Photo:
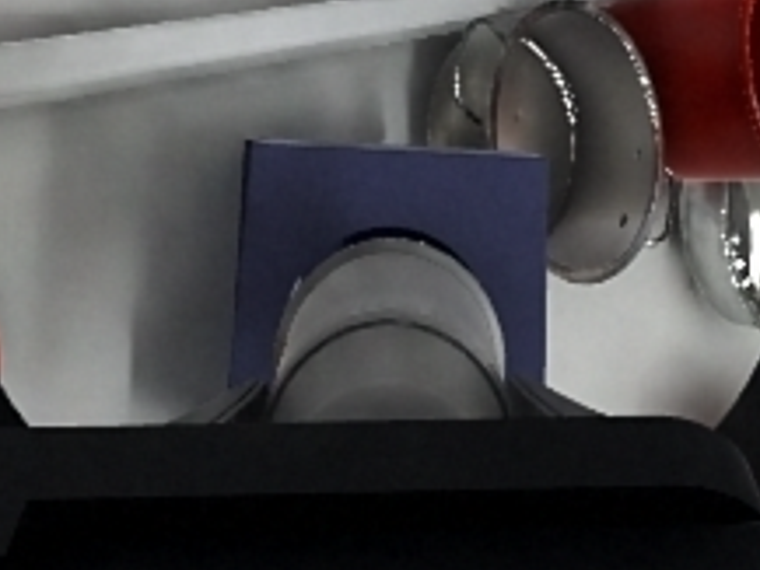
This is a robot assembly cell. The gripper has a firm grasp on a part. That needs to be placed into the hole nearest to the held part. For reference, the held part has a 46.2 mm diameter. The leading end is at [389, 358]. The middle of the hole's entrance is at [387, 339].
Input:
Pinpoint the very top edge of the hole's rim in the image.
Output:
[388, 226]
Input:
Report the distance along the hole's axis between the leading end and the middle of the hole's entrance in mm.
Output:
Can't tell exactly when looking along the axis: probably 14 to 39 mm. A side view would help.
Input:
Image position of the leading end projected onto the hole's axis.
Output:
[387, 379]
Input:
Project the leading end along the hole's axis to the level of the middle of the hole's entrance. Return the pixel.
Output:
[388, 322]
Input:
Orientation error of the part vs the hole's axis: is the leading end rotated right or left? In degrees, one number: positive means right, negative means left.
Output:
0
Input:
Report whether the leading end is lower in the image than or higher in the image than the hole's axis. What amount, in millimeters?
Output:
Higher, 3.7 mm
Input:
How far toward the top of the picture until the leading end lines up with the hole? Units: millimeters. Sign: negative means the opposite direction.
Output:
-3.7
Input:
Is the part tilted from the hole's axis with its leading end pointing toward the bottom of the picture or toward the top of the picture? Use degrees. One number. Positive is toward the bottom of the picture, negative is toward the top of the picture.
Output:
-1
